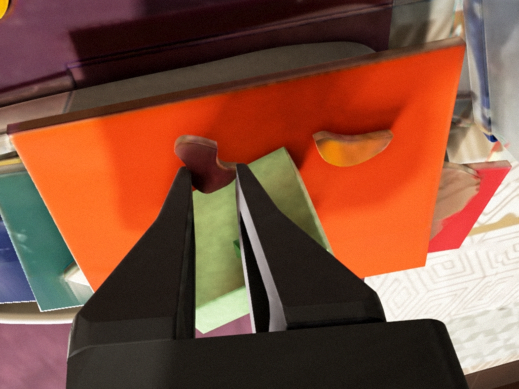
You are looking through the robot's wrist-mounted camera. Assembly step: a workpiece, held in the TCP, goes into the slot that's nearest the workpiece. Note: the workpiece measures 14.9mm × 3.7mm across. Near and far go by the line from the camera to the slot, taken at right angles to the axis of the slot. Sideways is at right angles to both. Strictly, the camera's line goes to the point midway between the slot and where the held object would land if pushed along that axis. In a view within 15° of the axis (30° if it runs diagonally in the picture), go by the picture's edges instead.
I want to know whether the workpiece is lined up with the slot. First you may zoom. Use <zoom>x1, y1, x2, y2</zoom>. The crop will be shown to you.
<zoom>130, 100, 320, 290</zoom>
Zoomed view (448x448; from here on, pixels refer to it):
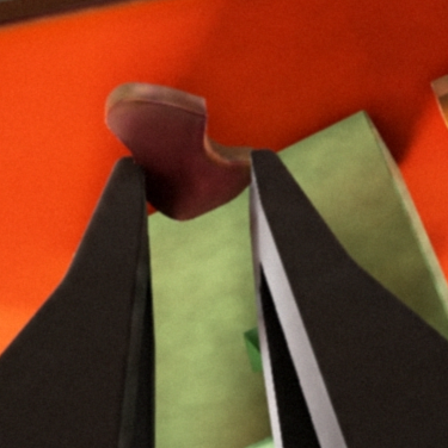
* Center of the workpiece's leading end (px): (219, 199)
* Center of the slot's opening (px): (306, 326)
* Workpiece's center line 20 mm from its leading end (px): (131, 98)
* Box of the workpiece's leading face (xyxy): [180, 169, 260, 228]
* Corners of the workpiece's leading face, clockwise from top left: (180, 210), (257, 169), (260, 187), (181, 228)
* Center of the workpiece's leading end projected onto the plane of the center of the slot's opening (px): (290, 290)
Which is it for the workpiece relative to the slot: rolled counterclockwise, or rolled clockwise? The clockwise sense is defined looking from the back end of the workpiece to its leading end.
Clockwise
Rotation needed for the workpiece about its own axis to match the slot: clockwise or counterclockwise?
Counterclockwise
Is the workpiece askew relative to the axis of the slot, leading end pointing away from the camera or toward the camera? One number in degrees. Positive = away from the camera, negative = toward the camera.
-10
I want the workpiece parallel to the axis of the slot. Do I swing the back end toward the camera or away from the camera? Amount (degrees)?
Toward, 10°
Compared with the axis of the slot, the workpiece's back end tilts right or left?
Left
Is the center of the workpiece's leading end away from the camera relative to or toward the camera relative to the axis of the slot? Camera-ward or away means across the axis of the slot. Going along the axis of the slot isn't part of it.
Away
